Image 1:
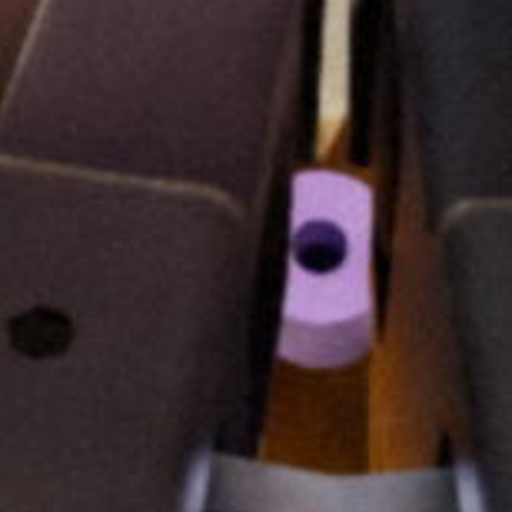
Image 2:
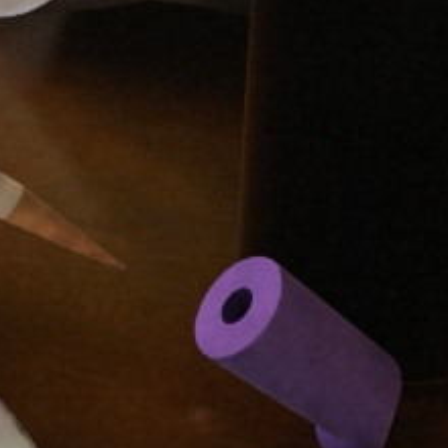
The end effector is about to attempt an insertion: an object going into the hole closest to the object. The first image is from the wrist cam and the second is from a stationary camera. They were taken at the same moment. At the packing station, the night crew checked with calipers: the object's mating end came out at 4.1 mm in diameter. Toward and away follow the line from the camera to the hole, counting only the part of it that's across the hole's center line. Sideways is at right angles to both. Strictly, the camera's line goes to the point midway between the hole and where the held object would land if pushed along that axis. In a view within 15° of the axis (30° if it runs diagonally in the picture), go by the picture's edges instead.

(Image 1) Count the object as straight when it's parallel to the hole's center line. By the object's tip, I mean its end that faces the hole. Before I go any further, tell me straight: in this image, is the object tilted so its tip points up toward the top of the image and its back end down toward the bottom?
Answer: No

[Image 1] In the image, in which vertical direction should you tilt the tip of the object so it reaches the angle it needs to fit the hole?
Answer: Up

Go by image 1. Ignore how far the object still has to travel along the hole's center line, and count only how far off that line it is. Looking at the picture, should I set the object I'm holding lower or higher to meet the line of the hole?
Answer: lower
